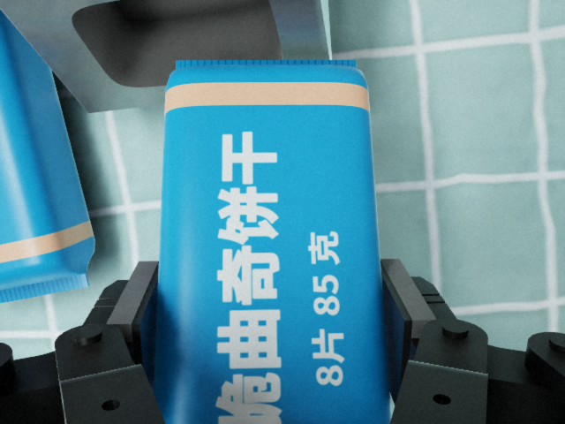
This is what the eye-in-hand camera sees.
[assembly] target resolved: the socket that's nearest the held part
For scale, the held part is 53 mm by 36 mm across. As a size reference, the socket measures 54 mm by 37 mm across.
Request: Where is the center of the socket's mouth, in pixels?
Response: (182, 42)

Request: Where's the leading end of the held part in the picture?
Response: (266, 60)

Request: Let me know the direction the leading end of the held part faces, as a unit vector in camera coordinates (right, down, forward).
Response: [-0.02, -0.96, 0.29]

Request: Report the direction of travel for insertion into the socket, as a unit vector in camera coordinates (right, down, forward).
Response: [-0.02, -0.92, 0.40]

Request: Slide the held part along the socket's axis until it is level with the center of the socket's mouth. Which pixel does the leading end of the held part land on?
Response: (266, 48)

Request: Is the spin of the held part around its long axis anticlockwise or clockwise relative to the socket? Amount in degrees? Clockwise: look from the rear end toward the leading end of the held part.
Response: 11.1° clockwise

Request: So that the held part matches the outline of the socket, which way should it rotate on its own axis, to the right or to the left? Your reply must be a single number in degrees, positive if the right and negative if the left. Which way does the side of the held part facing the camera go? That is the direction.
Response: -11.1

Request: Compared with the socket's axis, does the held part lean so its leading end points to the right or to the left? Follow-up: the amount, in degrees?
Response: 0.8° left

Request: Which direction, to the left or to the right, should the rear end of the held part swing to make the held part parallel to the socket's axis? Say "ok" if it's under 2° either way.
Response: ok

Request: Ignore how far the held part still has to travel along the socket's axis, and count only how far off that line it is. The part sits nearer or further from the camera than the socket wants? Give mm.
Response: Further, 1.0 mm.

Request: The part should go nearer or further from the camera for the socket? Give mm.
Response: Nearer, 1.0 mm.

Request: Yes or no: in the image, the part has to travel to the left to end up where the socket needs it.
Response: Yes

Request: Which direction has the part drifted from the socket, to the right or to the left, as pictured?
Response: It has drifted to the right.

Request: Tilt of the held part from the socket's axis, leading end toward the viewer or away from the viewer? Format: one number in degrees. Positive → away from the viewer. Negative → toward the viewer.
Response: -6.8

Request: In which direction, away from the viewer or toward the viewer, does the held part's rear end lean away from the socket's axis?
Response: Away
